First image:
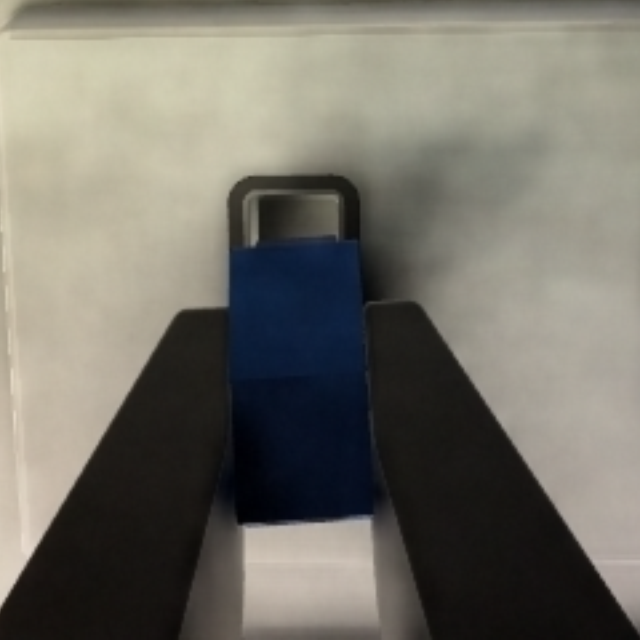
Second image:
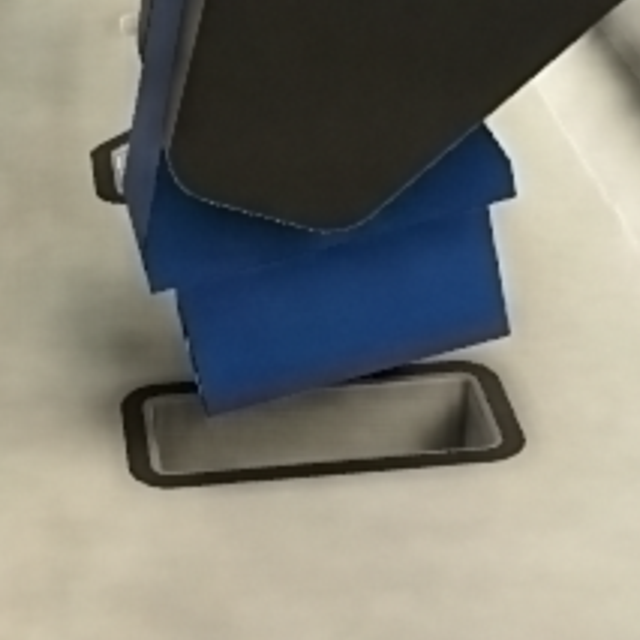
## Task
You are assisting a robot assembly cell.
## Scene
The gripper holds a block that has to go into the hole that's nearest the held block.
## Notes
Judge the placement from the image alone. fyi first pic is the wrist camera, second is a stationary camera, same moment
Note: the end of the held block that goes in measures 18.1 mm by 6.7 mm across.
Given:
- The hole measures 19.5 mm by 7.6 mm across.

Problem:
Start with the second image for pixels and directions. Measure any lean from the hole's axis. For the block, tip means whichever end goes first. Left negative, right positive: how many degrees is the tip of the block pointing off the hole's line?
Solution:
11°
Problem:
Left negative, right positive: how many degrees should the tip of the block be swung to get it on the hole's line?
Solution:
-11°
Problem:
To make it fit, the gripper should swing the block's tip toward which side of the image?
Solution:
Left
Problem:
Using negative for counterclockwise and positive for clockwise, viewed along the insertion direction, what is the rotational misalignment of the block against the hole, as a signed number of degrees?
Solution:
-3°
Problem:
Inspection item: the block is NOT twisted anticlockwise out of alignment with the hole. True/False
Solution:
False
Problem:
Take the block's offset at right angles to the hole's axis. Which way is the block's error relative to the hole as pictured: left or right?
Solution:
Right
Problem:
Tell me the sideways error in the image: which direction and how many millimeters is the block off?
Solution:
Right, 1.6 mm
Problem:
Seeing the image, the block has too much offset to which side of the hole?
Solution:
The right
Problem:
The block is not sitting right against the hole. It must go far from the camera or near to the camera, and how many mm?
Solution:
Near to the camera, by 1.0 mm.
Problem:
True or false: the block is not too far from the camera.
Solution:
False
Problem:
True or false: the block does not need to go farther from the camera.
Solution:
True
